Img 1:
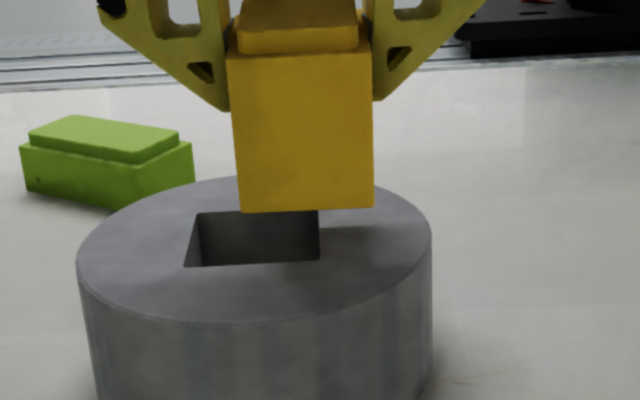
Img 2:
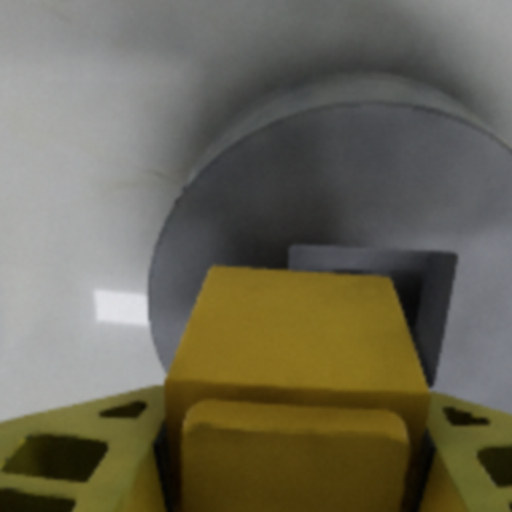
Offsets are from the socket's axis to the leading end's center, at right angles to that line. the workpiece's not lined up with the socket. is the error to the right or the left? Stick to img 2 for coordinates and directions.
to the left
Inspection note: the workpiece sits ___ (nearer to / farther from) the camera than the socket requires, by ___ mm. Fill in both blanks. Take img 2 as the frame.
Nearer to, 4 mm
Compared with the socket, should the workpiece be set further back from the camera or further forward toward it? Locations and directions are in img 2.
Further back
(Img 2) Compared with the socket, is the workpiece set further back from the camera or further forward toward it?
Further forward
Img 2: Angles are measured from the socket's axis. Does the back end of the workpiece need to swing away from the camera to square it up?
Yes
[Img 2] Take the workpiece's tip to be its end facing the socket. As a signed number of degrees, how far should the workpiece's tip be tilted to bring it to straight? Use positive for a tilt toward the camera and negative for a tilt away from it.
+6°
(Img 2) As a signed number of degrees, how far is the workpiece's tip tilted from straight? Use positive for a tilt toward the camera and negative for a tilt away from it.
-6°
